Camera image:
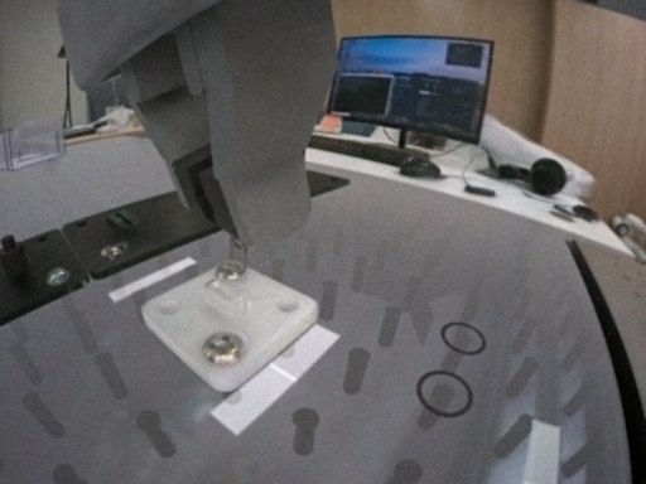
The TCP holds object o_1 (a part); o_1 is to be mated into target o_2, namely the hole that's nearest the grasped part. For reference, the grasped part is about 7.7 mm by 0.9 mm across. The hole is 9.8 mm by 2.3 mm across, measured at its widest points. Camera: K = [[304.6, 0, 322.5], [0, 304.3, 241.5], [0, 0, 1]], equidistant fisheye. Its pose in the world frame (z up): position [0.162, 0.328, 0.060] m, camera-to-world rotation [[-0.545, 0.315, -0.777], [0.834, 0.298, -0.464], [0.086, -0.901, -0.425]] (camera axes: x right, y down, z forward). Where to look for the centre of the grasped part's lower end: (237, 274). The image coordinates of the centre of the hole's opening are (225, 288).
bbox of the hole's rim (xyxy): [211, 280, 240, 297]
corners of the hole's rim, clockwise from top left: (211, 283), (217, 280), (240, 293), (234, 297)
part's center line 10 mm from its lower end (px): (238, 241)
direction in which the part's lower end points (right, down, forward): [-0.14, 0.92, 0.36]
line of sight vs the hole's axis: 56 degrees

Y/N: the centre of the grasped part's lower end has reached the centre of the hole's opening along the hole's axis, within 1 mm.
no
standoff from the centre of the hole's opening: 3.1 mm
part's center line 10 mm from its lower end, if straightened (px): (236, 241)
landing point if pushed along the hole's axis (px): (238, 283)

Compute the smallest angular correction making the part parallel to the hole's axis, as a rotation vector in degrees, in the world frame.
[0, 5, 0]

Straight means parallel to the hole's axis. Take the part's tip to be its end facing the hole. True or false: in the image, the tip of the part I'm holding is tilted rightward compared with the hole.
False

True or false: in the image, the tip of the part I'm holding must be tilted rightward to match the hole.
True

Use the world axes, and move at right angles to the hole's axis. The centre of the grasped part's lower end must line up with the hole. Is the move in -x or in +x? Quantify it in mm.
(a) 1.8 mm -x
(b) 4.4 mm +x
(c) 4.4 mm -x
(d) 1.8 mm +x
b

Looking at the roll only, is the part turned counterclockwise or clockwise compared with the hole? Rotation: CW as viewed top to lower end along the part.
clockwise

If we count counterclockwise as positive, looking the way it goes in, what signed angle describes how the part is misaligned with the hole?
-9°

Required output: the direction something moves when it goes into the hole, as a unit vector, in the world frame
[0.00, 0.00, -1.00]

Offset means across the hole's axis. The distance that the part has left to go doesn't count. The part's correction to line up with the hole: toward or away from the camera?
Toward

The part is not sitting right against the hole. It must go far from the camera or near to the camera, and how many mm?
Near to the camera, by 2.2 mm.
